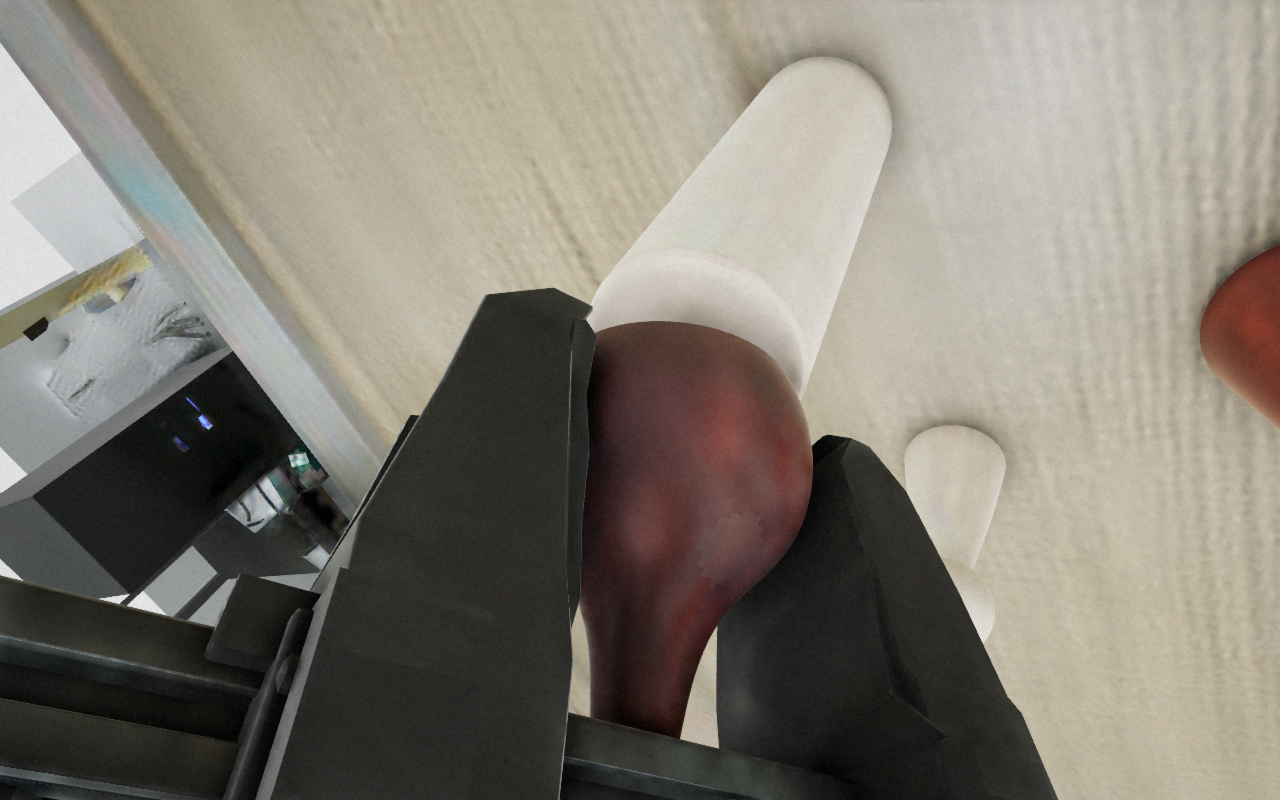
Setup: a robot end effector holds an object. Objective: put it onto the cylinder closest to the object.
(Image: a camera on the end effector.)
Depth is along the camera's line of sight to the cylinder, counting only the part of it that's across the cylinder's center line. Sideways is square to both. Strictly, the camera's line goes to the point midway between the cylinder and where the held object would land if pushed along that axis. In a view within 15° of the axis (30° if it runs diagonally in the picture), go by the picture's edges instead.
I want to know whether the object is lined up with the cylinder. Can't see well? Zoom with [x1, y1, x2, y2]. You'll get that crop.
[210, 110, 900, 800]
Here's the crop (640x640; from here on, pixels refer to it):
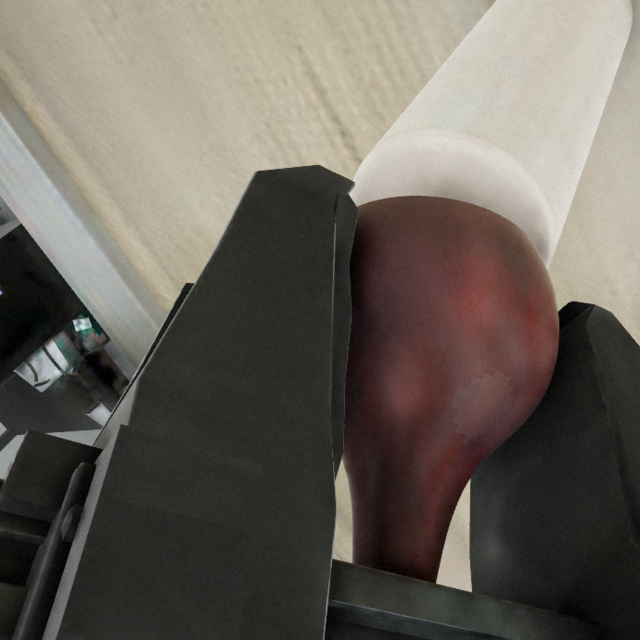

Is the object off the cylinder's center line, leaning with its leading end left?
Yes

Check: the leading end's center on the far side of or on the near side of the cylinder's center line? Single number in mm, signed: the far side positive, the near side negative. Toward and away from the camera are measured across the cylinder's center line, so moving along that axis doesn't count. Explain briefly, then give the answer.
Leading end at [430, 263], cylinder at [444, 233]
Gap along the axis ≈ 7.3 mm
Pushed straight on, it lands at [447, 232]
Its miss has a component of 1.9 px to the near side
Scale that way ≈ 5.82 px/mm
Offset = 1.9 / 5.82 = 0.3 mm
Answer: -0.3

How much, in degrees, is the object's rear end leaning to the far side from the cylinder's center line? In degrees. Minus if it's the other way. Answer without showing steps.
+14

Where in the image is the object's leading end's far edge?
[394, 311]

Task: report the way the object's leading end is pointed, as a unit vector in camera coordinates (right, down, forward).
[0.12, -0.84, 0.53]

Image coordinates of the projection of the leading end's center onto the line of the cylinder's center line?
[427, 264]
